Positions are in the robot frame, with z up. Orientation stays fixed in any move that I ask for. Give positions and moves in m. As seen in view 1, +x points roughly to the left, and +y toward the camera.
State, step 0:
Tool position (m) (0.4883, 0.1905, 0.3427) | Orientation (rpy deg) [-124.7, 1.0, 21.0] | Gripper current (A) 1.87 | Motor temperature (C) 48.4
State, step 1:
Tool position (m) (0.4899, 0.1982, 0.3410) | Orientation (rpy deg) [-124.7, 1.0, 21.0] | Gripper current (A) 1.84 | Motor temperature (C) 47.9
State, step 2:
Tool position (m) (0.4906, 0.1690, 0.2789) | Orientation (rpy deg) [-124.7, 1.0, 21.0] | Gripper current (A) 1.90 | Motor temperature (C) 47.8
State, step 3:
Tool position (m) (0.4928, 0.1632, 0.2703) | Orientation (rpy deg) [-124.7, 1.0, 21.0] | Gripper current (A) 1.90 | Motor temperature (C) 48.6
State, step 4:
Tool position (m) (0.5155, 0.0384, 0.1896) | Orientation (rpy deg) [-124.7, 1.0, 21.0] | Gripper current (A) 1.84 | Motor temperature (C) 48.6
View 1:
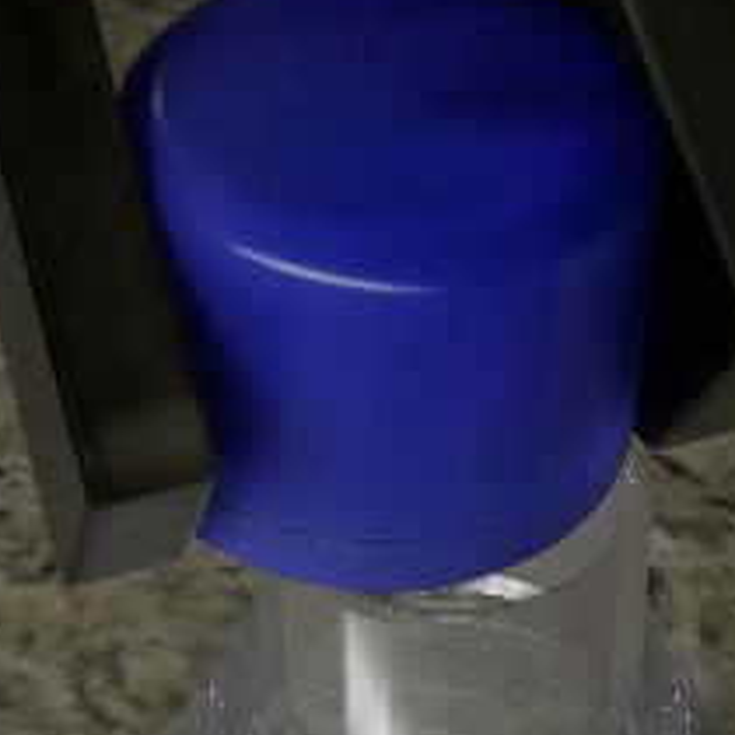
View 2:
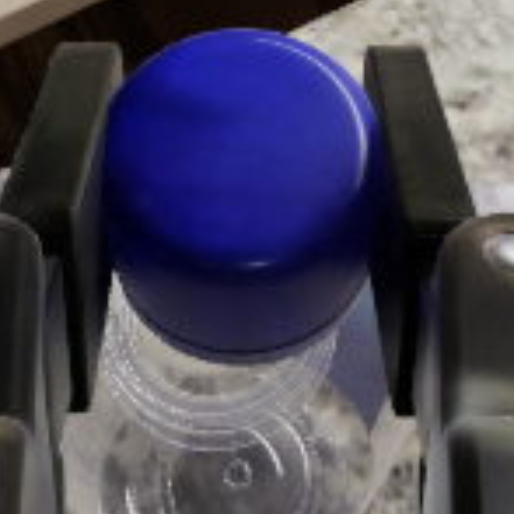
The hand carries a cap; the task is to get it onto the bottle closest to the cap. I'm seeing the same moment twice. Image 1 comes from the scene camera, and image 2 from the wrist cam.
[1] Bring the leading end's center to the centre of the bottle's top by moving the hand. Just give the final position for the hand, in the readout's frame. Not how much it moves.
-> (0.5109, 0.0369, 0.1815)
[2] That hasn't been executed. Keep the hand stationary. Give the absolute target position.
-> (0.5155, 0.0384, 0.1896)
